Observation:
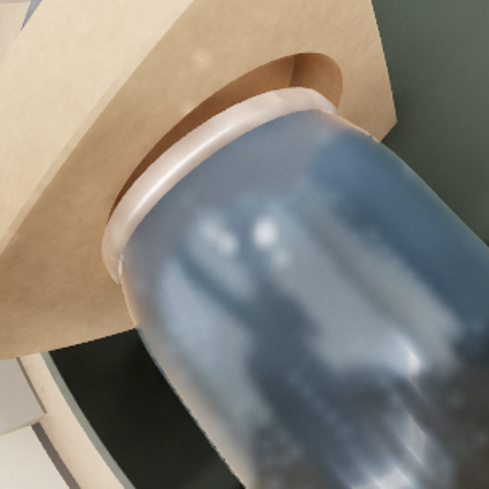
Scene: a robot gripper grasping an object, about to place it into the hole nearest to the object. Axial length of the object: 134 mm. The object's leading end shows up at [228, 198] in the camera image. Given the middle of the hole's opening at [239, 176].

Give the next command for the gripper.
Tilt the object's tail end 4° away from the camera, pivoting on its leading end. Move the object 4 mm right. Then push it straight in.
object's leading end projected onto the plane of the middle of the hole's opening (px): [221, 190]
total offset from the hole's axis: 4 mm
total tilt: 4°
